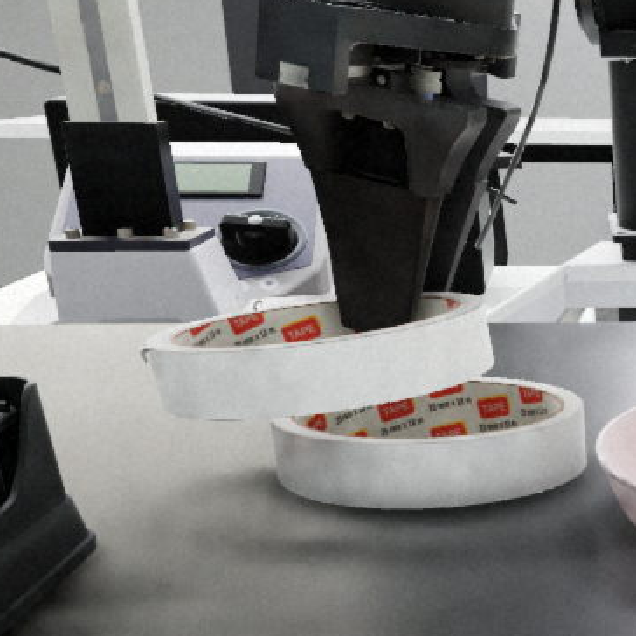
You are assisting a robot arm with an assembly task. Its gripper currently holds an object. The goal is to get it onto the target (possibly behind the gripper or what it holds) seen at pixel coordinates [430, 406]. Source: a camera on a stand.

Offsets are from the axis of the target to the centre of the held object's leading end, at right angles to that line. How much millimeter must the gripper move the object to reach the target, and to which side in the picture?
26.3 mm to the right
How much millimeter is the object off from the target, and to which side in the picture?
26.3 mm to the left
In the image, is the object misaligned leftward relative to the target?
Yes
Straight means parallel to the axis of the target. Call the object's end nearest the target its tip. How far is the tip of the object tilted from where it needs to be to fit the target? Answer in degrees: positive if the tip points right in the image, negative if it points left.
+6°
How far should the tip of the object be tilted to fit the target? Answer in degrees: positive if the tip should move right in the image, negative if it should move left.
-6°
